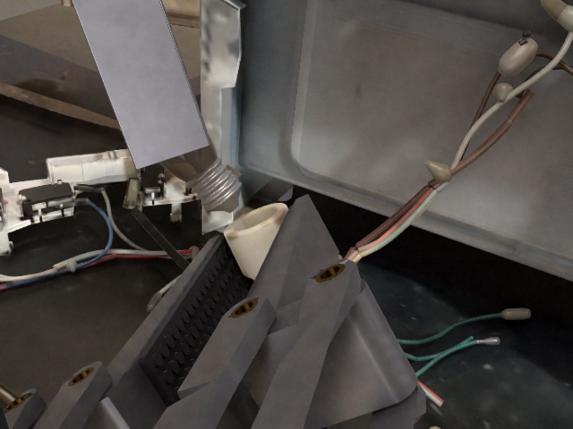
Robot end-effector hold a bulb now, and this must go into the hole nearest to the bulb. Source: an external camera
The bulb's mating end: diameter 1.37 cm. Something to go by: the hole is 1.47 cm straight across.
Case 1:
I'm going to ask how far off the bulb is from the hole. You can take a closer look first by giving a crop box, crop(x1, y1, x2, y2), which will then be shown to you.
crop(140, 100, 300, 260)
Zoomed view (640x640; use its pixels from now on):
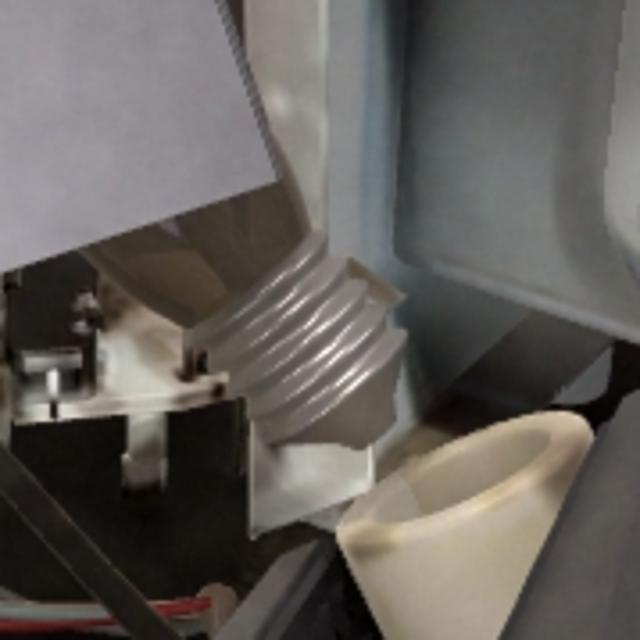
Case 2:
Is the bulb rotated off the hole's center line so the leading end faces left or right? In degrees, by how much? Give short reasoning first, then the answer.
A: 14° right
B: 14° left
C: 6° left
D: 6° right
Leading end at [378, 437]
20 mm back along its center line: [213, 235]
If it were straight, that would be at [267, 204]
The difference has a component of 62.0 px left
At about 13.27 px/mm, that's 62.0 / 13.27 = 4.7 mm
Its rear end leans asin(4.7 / 20) = 14° that way, so its leading end points right
So: A
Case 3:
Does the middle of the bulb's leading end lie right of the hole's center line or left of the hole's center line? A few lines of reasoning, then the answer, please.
Leading end at [378, 437], hole at [458, 473]
Gap along the axis ≈ 5.1 mm
Pushed straight in, it lands at [406, 495]
Its miss has a component of 56.8 px left
Scale that way ≈ 12.85 px/mm
Offset = 56.8 / 12.85 = 4.4 mm
So: Left
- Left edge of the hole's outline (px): [368, 515]
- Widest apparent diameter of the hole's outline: 196 px
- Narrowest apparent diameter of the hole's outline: 50 px
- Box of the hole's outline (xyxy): [369, 426, 548, 521]
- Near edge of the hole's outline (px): [470, 496]
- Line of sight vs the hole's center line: 75°
